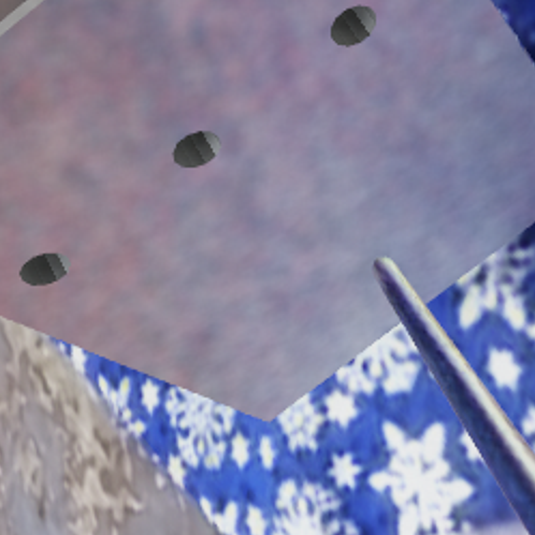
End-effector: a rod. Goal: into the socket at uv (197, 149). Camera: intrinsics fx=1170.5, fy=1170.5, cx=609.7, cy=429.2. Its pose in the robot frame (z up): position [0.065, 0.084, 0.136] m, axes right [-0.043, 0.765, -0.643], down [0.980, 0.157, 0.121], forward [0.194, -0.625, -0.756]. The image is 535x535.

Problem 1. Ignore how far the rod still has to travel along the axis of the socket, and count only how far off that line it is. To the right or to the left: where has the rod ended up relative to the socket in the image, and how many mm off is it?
To the right, 9.9 mm

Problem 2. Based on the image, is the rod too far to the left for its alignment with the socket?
No

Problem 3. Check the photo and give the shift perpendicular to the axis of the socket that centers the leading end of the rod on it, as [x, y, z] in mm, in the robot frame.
[5.3, -4.9, 6.8]

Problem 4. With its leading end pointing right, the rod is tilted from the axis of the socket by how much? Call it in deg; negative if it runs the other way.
-1

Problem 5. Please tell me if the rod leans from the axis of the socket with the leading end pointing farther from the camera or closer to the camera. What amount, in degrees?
Closer, 4°

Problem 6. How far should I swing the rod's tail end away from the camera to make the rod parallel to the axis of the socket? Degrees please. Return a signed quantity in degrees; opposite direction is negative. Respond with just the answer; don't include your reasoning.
-4

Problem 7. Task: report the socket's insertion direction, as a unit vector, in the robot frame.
[-0.68, -0.73, 0.00]
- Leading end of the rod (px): (376, 257)
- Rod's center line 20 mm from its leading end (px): (481, 415)
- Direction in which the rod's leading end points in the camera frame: [-0.55, -0.80, 0.25]
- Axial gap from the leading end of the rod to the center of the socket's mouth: 22.3 mm
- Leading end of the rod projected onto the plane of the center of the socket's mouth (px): (279, 103)
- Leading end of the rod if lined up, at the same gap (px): (290, 308)
